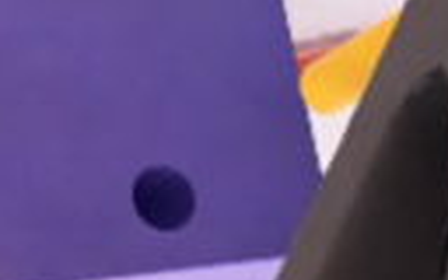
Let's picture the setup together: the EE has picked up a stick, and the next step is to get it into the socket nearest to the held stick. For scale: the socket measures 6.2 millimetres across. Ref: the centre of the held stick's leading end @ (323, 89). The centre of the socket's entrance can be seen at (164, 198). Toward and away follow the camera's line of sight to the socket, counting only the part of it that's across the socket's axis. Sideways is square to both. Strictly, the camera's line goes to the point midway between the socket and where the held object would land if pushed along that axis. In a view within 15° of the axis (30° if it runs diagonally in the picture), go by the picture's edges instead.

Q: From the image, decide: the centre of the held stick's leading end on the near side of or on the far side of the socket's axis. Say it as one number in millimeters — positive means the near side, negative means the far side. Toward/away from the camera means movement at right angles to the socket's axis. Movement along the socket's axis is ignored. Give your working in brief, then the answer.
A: Leading end at (323, 89), socket at (164, 198)
Gap along the axis ≈ 18.6 mm
Pushed straight in, it lands at (224, 157)
Its miss has a component of 72.7 px to the far side
Scale that way ≈ 9.64 px/mm
Offset = 72.7 / 9.64 = 7.5 mm
=> -7.5
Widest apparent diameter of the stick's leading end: 57 px
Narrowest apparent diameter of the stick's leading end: 48 px
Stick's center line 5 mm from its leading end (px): (351, 73)
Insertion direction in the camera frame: [-0.58, 0.37, 0.73]
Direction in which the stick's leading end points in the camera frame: [-0.57, 0.31, 0.76]
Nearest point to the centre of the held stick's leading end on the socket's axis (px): (261, 132)
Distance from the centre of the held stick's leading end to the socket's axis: 7.5 mm
